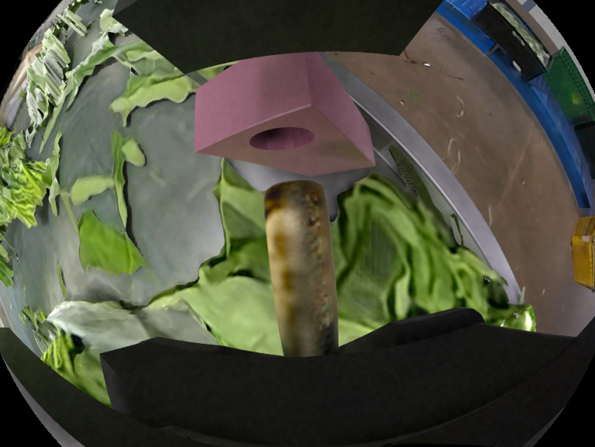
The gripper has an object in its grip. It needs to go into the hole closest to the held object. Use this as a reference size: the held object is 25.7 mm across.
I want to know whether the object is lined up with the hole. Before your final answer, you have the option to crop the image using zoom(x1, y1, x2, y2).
zoom(60, 10, 430, 380)
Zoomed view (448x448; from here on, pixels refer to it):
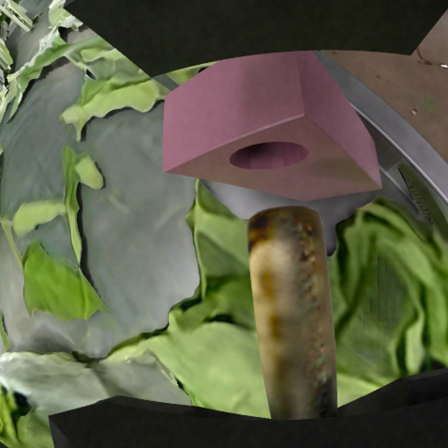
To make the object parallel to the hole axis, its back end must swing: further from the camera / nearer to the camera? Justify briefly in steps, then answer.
If it were straight, the object would be seen about 82° from end-on
It's seen about 78° from end-on
Its back end leans 82 - 78 = 4° nearer to the camera, so its leading end points further from the camera
Final answer: Further
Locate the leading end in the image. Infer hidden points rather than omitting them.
(282, 213)
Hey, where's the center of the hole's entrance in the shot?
(269, 157)
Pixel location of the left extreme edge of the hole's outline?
(229, 162)
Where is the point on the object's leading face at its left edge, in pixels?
(248, 216)
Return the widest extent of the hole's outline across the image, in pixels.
80 px
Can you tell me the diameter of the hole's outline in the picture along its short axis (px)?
26 px
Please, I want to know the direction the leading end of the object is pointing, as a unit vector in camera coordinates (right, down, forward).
[-0.11, -0.99, 0.04]
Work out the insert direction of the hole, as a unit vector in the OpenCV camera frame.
[-0.10, -0.99, -0.03]
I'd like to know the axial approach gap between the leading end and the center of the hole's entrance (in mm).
19.4 mm
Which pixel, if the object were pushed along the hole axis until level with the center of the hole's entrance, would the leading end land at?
(277, 158)
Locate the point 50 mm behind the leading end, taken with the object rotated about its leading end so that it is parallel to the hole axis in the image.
(297, 355)
